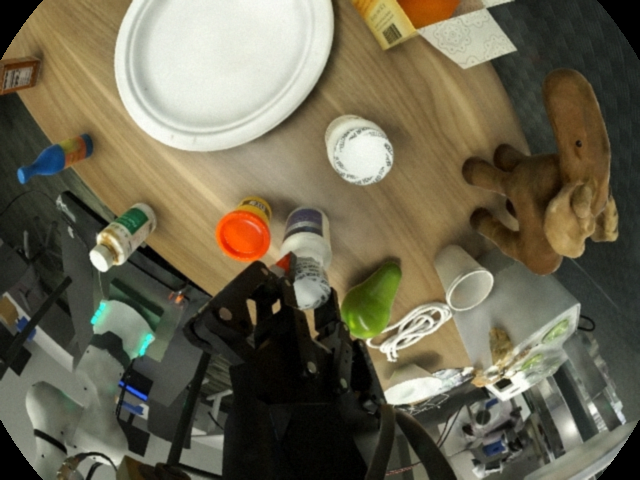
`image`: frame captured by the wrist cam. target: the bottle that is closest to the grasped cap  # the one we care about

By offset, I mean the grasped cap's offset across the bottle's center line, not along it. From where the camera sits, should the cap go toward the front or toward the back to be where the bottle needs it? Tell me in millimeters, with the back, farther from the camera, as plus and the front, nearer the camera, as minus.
-5.0 mm
